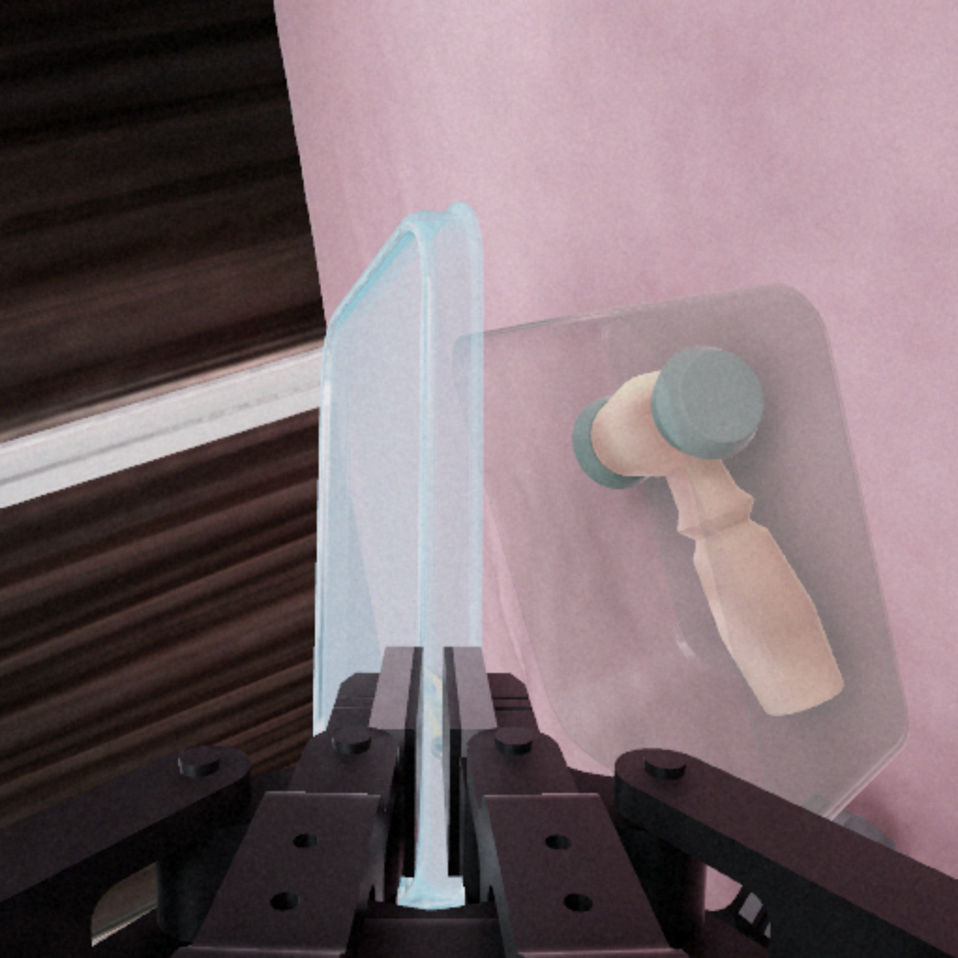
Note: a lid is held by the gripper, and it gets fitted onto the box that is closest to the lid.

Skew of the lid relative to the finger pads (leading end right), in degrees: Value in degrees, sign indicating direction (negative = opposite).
72
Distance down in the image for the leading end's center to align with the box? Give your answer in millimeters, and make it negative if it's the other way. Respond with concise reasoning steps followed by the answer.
Leading end at [398, 548], box at [592, 574]
Gap along the axis ≈ 44.1 mm
Pushed straight on, it lands at [551, 487]
Its miss has a component of 96.7 px up in the image
Scale that way ≈ 3.91 px/mm
Offset = 96.7 / 3.91 = 24.7 mm
So: 24.7
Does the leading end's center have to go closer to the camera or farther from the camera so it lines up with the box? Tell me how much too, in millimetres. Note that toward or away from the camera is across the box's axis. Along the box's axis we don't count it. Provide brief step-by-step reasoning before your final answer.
Leading end at [398, 548], box at [592, 574]
Gap along the axis ≈ 44.1 mm
Pushed straight on, it lands at [551, 487]
Its miss has a component of 2.3 px farther from the camera
Scale that way ≈ 1.67 px/mm
Offset = 2.3 / 1.67 = 1.4 mm
So: 1.4 mm closer
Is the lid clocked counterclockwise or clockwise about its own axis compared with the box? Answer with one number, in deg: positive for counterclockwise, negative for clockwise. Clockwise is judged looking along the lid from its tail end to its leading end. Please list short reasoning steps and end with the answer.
Across its leading end, its midline runs from [394, 850] to [402, 265]
Matched to the box, that would run from [382, 830] to [415, 254]
So it's rolled about 10° counterclockwise
So: 10
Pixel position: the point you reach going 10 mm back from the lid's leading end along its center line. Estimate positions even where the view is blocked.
[358, 548]
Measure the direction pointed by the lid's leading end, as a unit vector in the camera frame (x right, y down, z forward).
[0.95, 0.04, 0.31]
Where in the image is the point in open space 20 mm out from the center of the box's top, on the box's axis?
[525, 604]
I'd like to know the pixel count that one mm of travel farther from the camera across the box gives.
1.7
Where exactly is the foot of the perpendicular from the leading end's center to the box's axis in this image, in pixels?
[439, 643]
